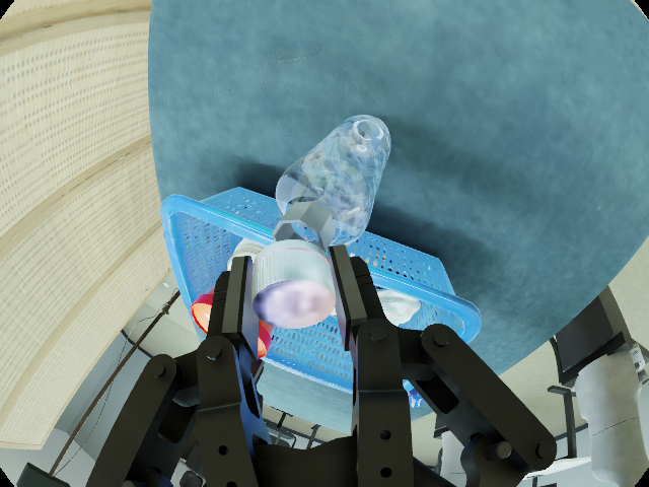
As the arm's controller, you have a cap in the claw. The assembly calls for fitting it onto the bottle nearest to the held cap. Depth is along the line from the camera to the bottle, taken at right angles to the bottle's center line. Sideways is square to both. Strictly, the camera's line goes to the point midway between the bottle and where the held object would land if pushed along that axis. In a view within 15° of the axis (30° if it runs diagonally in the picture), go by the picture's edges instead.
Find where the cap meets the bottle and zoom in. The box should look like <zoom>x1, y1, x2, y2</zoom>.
<zoom>240, 200, 370, 330</zoom>
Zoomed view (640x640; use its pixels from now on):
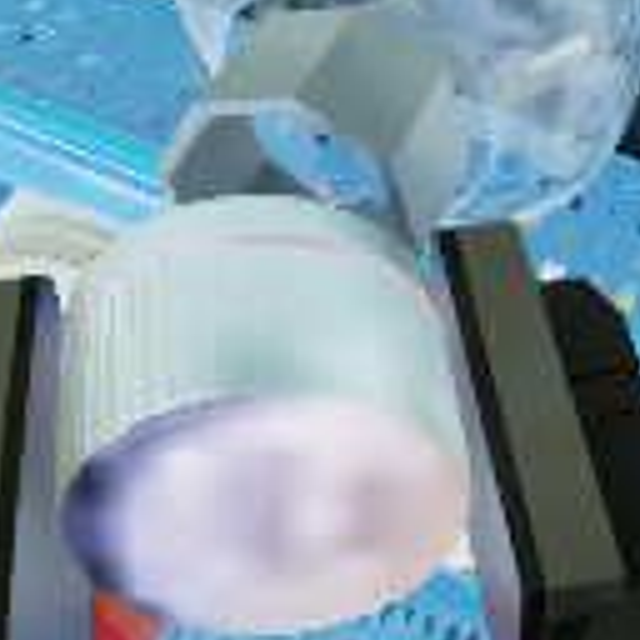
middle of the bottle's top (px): [283, 214]
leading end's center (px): [252, 340]
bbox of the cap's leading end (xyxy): [62, 193, 440, 461]
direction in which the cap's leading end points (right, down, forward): [-0.13, -0.65, 0.75]
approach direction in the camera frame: [0.30, -0.60, 0.74]
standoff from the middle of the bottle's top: 16.0 mm
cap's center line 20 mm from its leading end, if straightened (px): [151, 515]
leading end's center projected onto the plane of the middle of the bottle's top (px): [319, 226]
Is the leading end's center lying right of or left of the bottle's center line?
right
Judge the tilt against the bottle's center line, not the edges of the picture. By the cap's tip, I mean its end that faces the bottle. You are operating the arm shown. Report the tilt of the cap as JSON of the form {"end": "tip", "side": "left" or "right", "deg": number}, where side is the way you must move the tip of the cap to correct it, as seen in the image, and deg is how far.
{"end": "tip", "side": "right", "deg": 23}
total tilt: 25°
